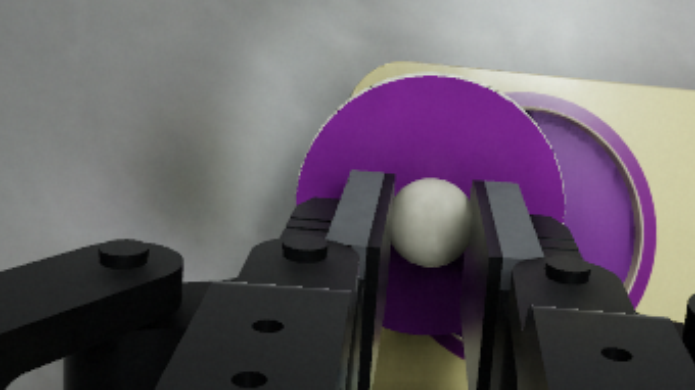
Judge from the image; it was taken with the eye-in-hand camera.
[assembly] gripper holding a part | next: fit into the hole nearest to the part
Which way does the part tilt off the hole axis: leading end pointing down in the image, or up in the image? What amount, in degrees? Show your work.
Leading end at (429, 202)
10 mm back along its center line: (430, 220)
If it were straight, that would be at (442, 202)
The difference has a component of 17.9 px down in the image
At about 6.7 px/mm, that's 17.9 / 6.7 = 2.7 mm
Its tail end leans asin(2.7 / 10) = 16° that way, so its leading end points up in the image
Answer: 16 degrees up
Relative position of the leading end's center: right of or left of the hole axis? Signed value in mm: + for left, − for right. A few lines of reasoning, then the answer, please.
Leading end at (429, 202), hole at (525, 230)
Gap along the axis ≈ 13.0 mm
Pushed straight in, it lands at (415, 203)
Its miss has a component of 109.0 px left
Scale that way ≈ 5.6 px/mm
Offset = 109.0 / 5.6 = 19.5 mm
Answer: 19.5
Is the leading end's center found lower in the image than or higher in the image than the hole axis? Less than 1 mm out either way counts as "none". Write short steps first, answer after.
Leading end at (429, 202), hole at (525, 230)
Gap along the axis ≈ 13.0 mm
Pushed straight in, it lands at (415, 203)
Its miss has a component of 27.9 px up in the image
Scale that way ≈ 5.78 px/mm
Offset = 27.9 / 5.78 = 4.8 mm
Answer: higher
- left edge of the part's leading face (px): (297, 196)
